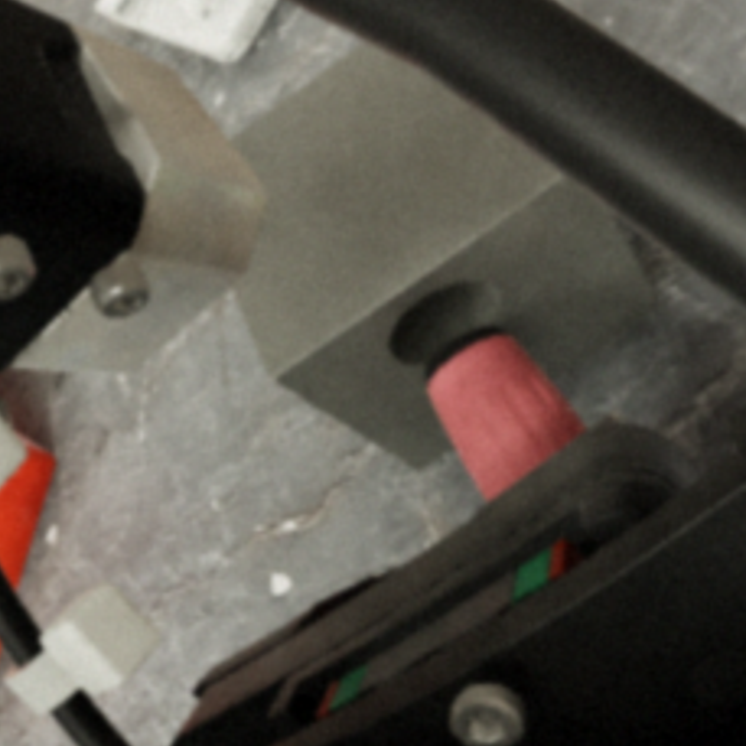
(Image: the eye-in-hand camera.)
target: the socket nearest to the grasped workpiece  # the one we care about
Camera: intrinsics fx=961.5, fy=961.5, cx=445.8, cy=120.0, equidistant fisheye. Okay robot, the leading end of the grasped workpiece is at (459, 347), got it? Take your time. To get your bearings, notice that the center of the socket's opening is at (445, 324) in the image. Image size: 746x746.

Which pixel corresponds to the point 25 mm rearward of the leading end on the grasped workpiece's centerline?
(528, 452)
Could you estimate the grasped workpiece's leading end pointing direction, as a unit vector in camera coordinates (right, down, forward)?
[-0.51, -0.69, 0.51]
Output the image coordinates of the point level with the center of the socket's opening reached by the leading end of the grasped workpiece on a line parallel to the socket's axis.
(446, 325)
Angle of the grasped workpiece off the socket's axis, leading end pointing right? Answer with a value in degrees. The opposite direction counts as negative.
-2.5
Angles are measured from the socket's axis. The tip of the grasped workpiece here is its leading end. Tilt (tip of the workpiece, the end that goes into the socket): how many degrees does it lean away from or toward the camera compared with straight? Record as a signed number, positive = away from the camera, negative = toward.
-11.4°
